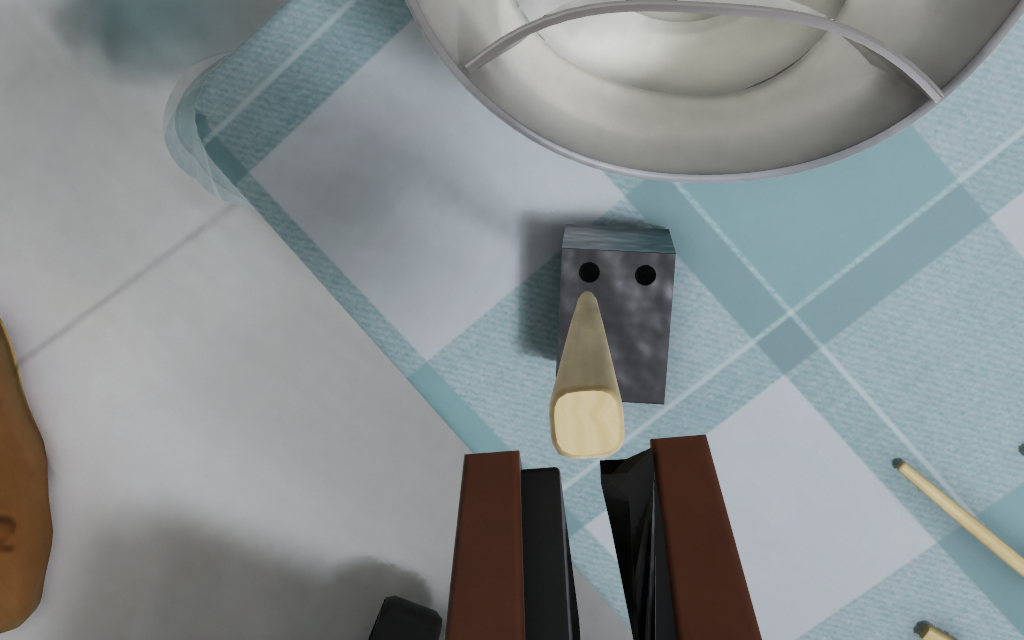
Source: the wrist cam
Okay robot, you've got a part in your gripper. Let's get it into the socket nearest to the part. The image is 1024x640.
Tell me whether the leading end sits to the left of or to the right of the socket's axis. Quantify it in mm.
0 mm
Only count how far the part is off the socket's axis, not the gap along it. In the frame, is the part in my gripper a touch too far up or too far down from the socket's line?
down
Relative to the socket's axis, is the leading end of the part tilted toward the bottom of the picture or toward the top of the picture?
Down
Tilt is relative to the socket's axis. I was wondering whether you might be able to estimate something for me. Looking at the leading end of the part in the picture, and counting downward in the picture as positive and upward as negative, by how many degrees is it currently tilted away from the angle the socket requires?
+12°
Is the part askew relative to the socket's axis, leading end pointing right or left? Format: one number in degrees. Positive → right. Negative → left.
0
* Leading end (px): [587, 297]
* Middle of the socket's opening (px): [589, 272]
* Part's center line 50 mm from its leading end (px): [587, 307]
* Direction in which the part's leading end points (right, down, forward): [0.07, -0.06, 1.00]
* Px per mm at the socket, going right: 3.7
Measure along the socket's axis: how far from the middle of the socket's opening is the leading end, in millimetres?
Can't tell exactly when looking along the axis: roughly 2 to 33 mm. A look from the side would settle it.
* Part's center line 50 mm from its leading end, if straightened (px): [584, 359]
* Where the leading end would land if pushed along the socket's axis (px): [588, 277]
